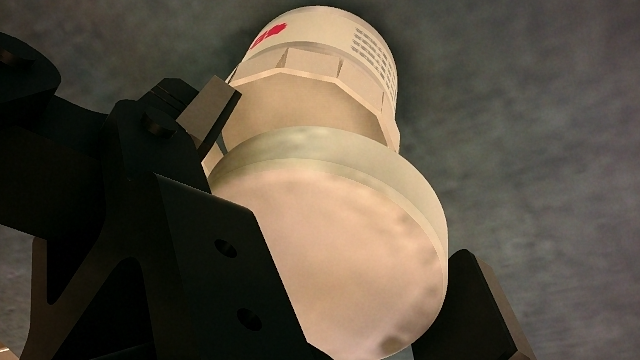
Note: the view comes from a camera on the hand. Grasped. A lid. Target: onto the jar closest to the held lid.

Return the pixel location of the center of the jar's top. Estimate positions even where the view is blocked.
[295, 161]

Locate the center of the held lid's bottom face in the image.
[320, 233]

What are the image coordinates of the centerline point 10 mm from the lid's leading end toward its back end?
[312, 265]

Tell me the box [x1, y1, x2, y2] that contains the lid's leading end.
[200, 124, 447, 320]

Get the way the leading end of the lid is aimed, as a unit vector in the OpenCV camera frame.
[0.17, -0.56, 0.81]

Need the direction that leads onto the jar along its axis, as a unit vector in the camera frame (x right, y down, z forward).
[0.14, -0.59, 0.80]

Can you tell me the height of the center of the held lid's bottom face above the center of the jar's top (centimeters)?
2.75

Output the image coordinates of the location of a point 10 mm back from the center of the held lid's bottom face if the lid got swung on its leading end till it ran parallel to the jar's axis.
[313, 266]

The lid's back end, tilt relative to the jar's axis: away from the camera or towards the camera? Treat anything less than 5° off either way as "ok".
ok

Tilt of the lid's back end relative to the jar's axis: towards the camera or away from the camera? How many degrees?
1° towards

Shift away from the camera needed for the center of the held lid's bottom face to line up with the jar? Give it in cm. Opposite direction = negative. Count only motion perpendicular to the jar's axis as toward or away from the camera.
0.34
